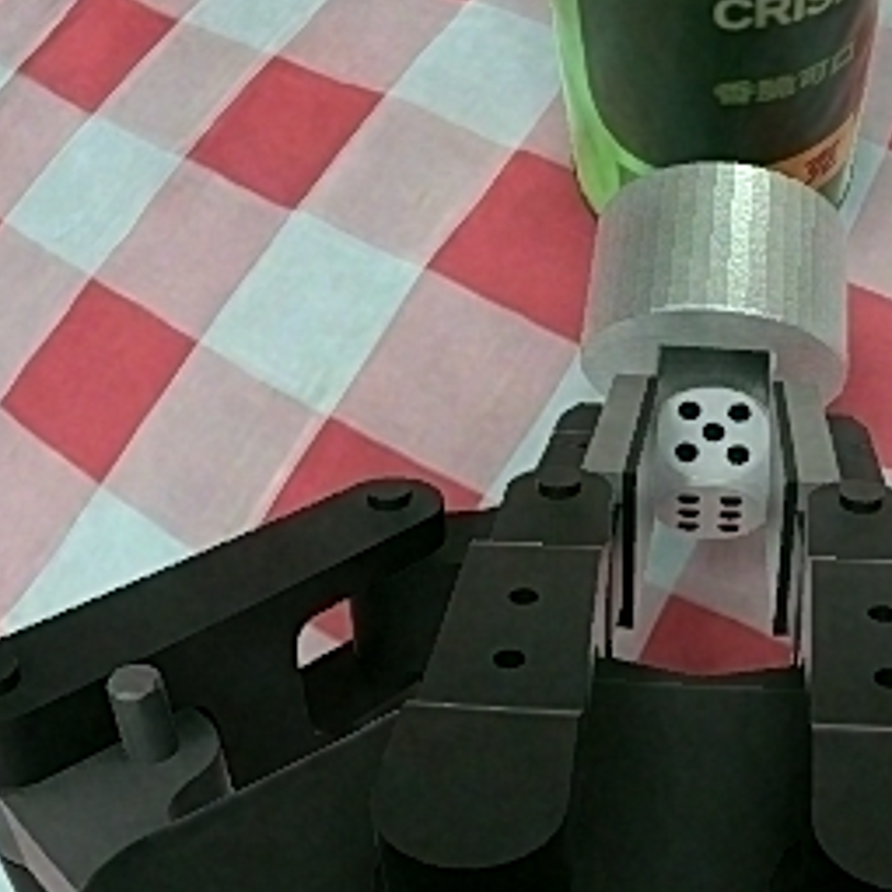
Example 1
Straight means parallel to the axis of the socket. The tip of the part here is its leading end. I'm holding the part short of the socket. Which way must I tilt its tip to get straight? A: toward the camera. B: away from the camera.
A
